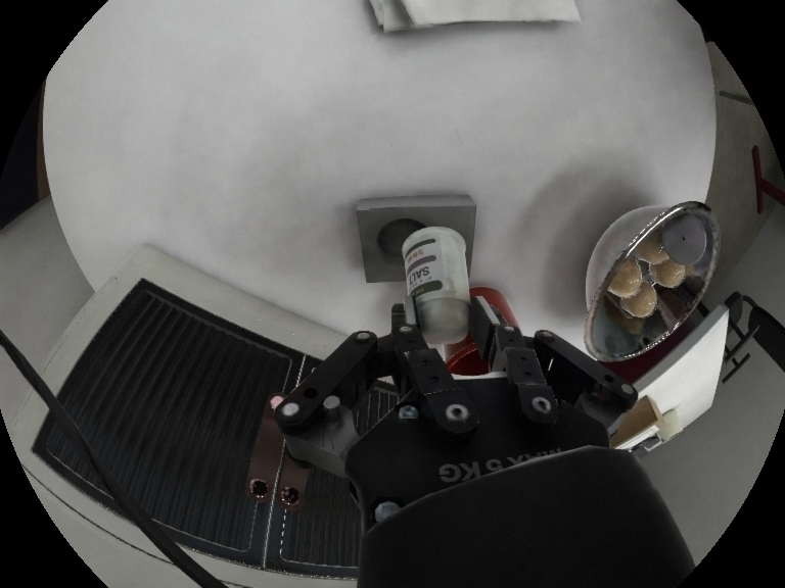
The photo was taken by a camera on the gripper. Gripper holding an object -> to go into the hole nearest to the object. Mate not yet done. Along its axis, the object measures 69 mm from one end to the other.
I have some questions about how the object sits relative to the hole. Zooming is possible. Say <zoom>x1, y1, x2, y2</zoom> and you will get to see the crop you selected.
<zoom>320, 150, 530, 360</zoom>
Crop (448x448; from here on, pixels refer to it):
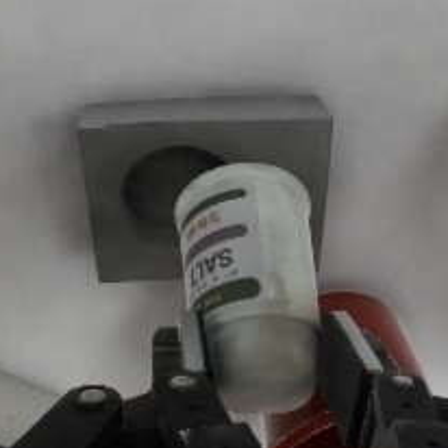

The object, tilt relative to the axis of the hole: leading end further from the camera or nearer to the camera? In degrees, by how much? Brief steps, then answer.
Leading end at (242, 208)
50 mm back along its center line: (259, 343)
If it were straight, that would be at (264, 302)
The difference has a component of 47.3 px further from the camera
At about 2.75 px/mm, that's 47.3 / 2.75 = 17.2 mm
Its rear end leans asin(17.2 / 50) = 20° that way, so its leading end points nearer to the camera
=> nearer, 20°

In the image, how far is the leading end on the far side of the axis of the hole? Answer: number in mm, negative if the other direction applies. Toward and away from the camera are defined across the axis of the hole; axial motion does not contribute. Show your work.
Leading end at (242, 208), hole at (180, 202)
Gap along the axis ≈ 22.6 mm
Pushed straight in, it lands at (234, 178)
Its miss has a component of 15.2 px nearer to the camera
Scale that way ≈ 2.41 px/mm
Offset = 15.2 / 2.41 = 6.3 mm
=> -6.3

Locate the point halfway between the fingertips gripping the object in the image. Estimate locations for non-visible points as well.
(256, 343)

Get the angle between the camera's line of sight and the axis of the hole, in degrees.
29°

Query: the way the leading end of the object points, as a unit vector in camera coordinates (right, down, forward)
[-0.02, -0.86, 0.52]
